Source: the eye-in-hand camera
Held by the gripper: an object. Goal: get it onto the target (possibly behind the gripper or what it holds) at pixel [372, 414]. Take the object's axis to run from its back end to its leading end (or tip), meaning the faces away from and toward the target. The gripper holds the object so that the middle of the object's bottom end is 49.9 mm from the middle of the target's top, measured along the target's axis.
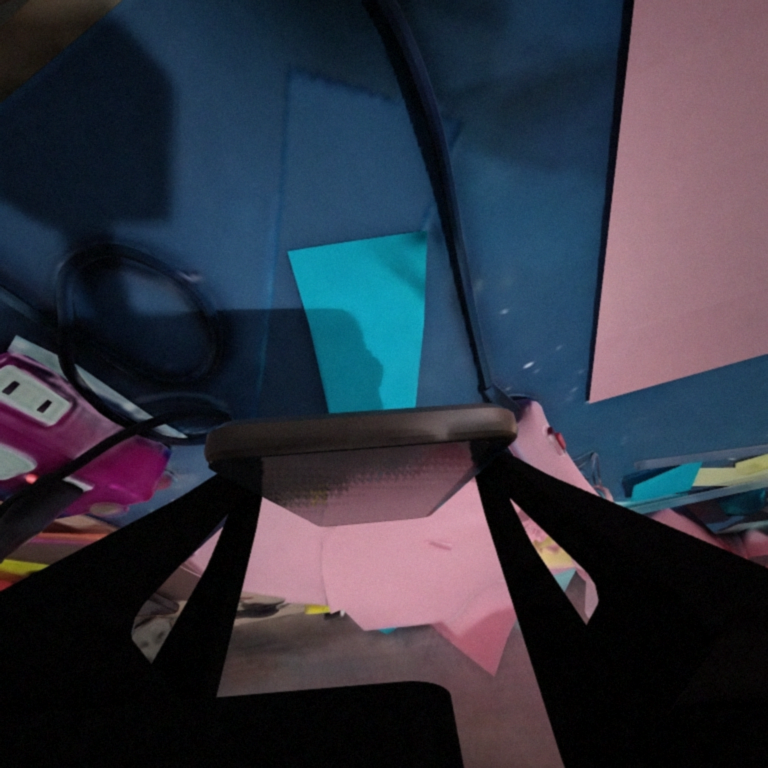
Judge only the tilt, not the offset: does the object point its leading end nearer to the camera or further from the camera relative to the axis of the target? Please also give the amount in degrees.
Nearer, 17°

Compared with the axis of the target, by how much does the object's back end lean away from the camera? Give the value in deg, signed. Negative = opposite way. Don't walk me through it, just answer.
17

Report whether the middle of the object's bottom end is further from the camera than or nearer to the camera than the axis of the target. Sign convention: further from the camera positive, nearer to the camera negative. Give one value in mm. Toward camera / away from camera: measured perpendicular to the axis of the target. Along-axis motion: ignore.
-8.9

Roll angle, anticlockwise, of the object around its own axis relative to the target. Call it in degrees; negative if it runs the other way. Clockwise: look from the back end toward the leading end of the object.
-1

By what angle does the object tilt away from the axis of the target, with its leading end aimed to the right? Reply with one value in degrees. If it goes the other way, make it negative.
-1

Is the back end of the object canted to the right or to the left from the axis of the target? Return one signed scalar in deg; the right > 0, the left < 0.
1

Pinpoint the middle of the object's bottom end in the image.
(371, 483)

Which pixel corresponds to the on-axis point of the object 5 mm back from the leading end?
(372, 494)

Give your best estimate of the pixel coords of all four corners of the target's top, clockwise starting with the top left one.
(286, 242), (431, 234), (411, 492), (345, 498)

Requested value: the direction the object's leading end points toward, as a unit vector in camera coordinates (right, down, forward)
[-0.09, -0.87, 0.48]

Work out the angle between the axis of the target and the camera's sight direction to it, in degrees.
50°

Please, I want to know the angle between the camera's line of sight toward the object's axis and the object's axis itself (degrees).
78°

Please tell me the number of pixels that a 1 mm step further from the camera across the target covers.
1.1

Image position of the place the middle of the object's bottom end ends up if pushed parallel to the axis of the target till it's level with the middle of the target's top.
(367, 405)

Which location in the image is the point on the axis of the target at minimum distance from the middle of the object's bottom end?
(377, 492)
